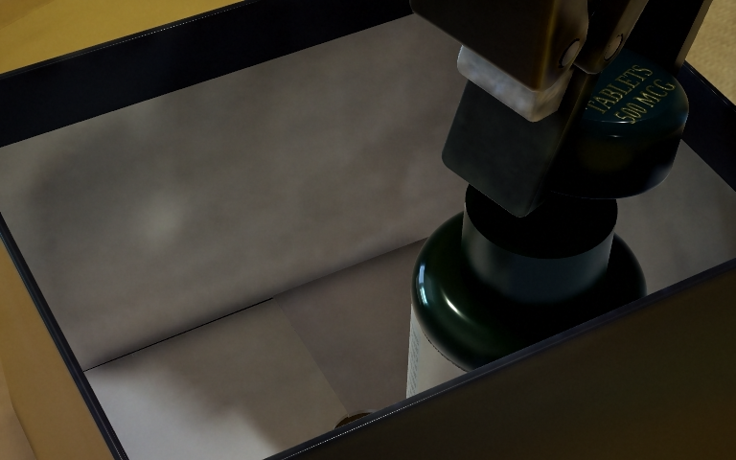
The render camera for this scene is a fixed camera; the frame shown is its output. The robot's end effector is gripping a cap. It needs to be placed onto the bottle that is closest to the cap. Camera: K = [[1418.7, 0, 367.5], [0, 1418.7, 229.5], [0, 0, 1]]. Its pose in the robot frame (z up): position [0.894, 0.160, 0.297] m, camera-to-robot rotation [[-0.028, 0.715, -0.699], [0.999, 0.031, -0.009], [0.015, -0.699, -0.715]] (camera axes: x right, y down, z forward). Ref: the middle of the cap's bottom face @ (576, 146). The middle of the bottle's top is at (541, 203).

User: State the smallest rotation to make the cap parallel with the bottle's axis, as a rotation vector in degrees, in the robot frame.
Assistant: [6, 10, 0]

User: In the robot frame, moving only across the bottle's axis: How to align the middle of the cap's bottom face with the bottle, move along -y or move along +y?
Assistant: -y

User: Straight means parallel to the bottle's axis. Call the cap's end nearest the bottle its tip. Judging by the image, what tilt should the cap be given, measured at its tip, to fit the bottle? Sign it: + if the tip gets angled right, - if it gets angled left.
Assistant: 4°

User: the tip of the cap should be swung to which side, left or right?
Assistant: right

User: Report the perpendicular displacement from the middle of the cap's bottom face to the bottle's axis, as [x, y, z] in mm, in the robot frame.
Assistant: [11.4, -7.2, 0.0]

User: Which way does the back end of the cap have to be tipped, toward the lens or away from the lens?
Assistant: Toward the lens

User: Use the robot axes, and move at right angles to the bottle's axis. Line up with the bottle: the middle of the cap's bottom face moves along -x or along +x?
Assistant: +x

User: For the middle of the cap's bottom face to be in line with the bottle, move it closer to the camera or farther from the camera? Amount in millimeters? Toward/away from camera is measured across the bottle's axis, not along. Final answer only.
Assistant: Closer, 12.4 mm

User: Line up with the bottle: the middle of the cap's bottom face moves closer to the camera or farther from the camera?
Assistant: Closer

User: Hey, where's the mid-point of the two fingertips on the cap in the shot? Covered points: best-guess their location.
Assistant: (550, 145)

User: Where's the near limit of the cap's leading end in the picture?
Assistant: (570, 198)

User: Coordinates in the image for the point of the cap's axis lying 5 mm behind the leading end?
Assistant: (581, 125)

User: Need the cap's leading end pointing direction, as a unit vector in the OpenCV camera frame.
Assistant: [-0.12, 0.81, 0.58]

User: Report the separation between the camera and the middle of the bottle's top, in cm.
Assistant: 28.8 cm

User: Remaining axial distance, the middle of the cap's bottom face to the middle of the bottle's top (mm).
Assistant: 5.4 mm

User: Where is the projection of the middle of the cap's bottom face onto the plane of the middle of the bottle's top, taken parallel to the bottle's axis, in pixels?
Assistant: (573, 165)
